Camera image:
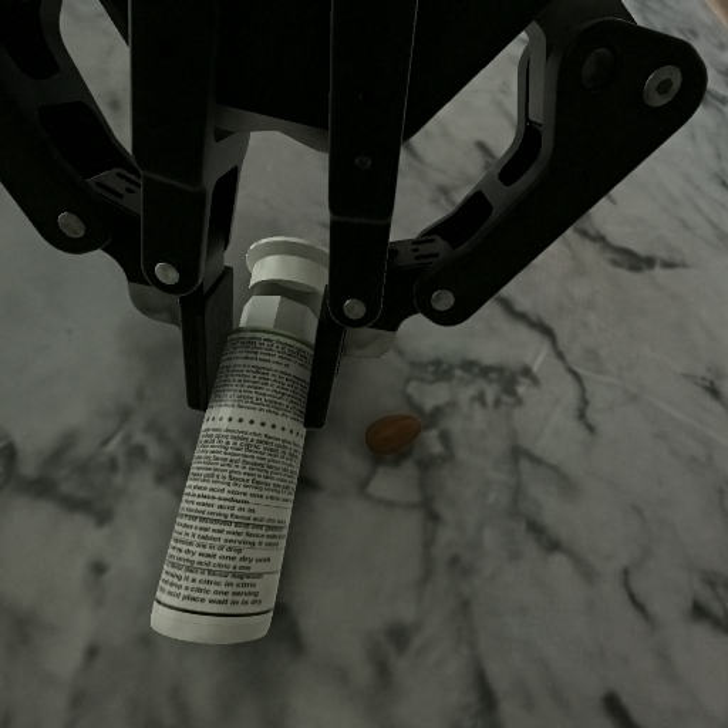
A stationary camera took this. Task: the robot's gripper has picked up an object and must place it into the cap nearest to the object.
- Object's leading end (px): (281, 313)
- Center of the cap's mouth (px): (292, 302)
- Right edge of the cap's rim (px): (329, 311)
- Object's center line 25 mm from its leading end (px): (265, 386)
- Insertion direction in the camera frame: [0.12, -0.93, 0.33]
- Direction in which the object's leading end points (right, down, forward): [0.13, -0.93, 0.35]
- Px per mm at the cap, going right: 3.1
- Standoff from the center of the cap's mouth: 4.9 mm
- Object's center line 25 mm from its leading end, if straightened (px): (265, 387)
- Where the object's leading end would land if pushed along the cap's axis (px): (284, 300)

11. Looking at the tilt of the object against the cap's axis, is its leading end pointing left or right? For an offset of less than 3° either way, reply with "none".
none

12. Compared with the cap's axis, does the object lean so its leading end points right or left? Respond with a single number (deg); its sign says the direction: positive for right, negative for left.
1
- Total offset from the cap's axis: 2.7 mm
